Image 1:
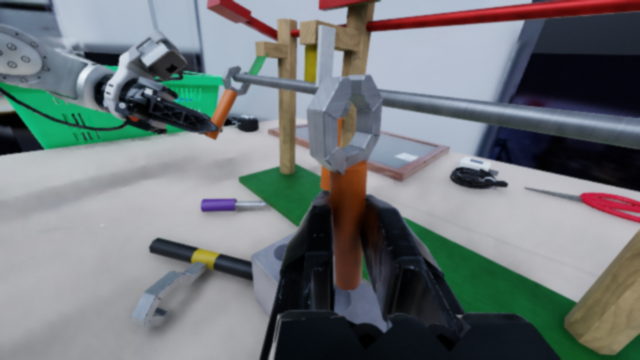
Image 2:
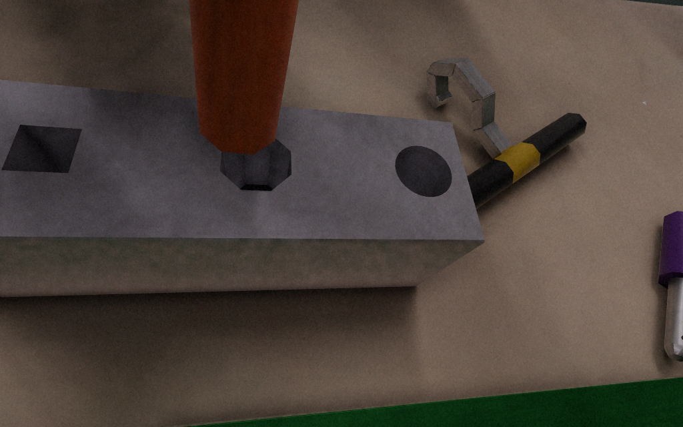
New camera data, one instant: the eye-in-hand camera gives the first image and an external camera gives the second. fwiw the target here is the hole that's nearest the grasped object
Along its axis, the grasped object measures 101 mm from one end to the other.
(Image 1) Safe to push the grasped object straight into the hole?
No. Tilt the grasped object's rear end 6.1° right and 2.2° to the far side, pivoting on its leading end. Shift the grasped object 4.8 mm left. Then push it straight in.

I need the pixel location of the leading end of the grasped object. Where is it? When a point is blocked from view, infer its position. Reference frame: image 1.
(347, 278)

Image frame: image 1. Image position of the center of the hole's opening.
(335, 297)

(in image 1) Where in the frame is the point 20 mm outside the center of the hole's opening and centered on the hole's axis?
(339, 272)

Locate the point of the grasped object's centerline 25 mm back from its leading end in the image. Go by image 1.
(347, 243)

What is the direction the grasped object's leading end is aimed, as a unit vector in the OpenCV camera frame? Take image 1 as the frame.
[0.05, 0.89, 0.45]

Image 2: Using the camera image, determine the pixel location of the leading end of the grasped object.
(238, 127)

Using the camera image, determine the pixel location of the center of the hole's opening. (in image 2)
(256, 160)

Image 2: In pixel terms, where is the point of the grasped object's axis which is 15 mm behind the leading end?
(241, 66)

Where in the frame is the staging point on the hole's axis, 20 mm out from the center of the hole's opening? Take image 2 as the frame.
(257, 106)

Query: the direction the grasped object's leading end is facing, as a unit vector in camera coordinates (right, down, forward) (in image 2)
[-0.27, 0.52, 0.81]

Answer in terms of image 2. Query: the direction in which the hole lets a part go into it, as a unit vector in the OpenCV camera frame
[-0.22, 0.44, 0.87]

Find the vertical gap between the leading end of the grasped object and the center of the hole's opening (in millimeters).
16.5

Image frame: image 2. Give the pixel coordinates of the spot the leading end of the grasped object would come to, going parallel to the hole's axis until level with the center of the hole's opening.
(241, 169)

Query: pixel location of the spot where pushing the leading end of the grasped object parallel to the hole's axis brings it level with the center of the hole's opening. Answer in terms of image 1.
(343, 298)
